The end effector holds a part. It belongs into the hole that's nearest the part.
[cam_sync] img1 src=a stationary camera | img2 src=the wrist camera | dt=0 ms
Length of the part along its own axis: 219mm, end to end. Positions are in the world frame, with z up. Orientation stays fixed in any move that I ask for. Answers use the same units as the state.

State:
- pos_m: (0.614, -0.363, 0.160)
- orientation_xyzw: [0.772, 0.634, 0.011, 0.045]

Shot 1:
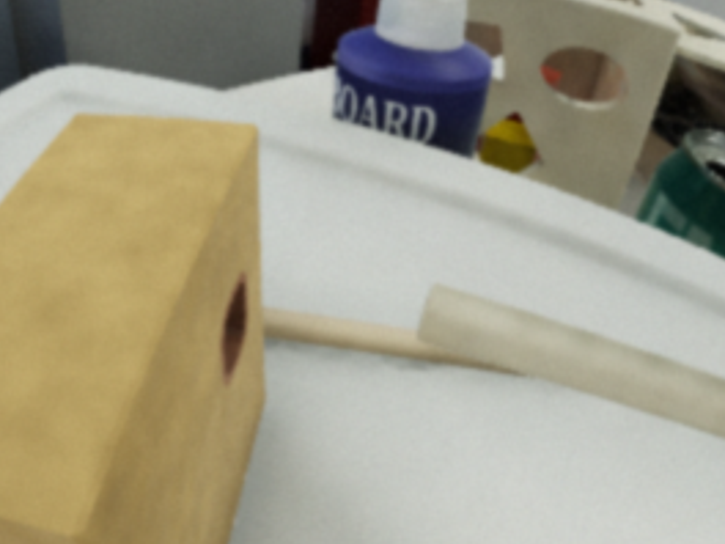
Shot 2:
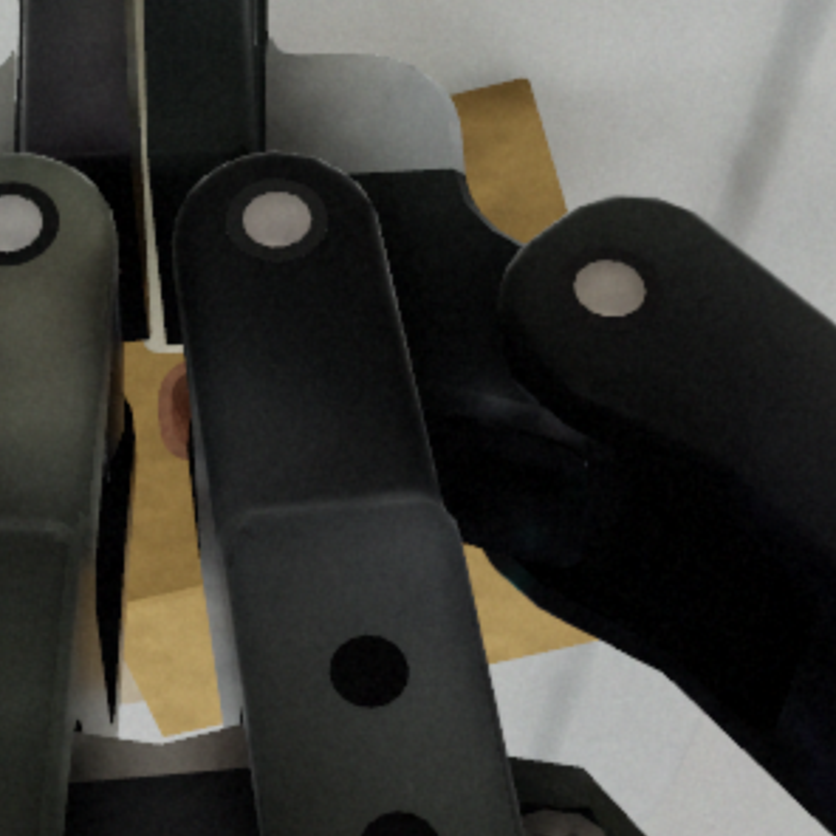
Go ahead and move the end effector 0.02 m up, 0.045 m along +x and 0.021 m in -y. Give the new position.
(0.659, -0.384, 0.180)
